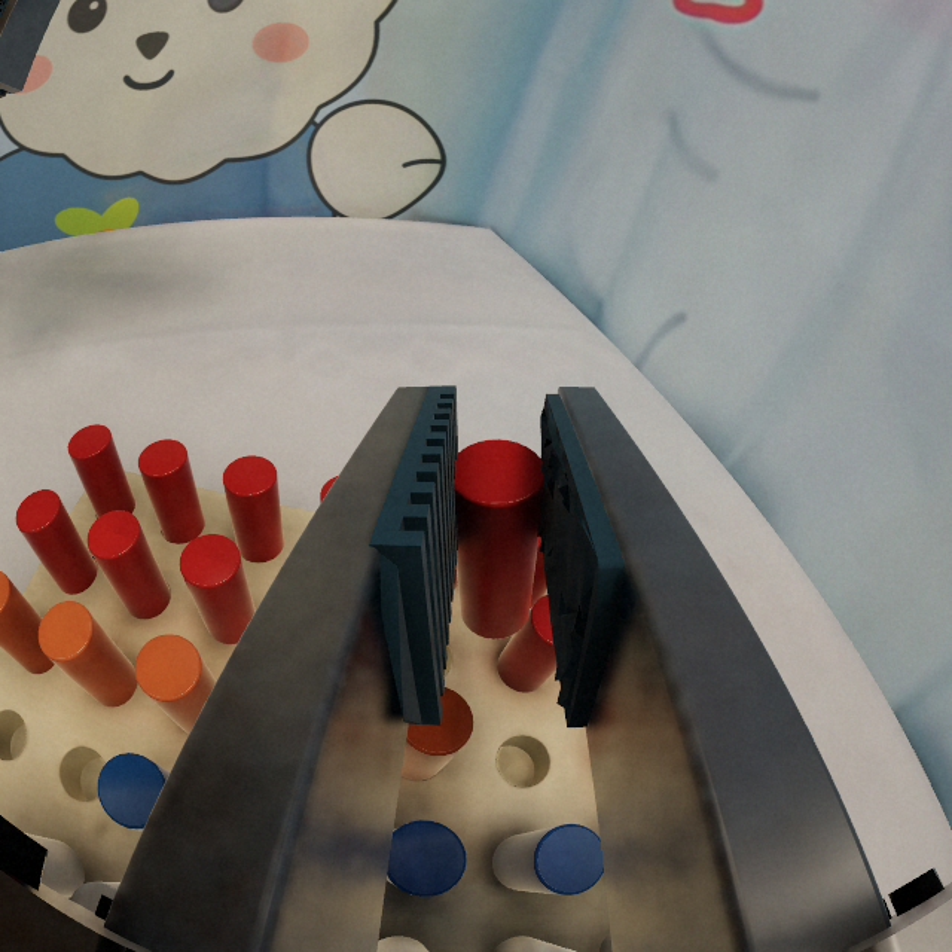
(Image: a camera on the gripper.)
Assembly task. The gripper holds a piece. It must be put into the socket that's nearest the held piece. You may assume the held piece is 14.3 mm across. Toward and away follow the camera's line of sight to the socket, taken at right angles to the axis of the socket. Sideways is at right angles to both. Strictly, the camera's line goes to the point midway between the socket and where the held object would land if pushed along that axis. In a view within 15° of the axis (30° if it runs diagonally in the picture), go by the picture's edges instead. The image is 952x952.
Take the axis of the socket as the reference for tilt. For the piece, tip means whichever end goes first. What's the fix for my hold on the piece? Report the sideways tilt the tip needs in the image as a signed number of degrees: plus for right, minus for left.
-13.7°
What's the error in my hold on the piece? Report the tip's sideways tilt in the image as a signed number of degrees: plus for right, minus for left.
13.7°
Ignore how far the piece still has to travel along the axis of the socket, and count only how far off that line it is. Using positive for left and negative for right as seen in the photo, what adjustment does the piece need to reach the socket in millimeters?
+10 mm
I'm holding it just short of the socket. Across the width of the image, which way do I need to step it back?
To the left.
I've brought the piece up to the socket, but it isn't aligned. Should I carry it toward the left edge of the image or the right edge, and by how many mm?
The left edge, 10 mm
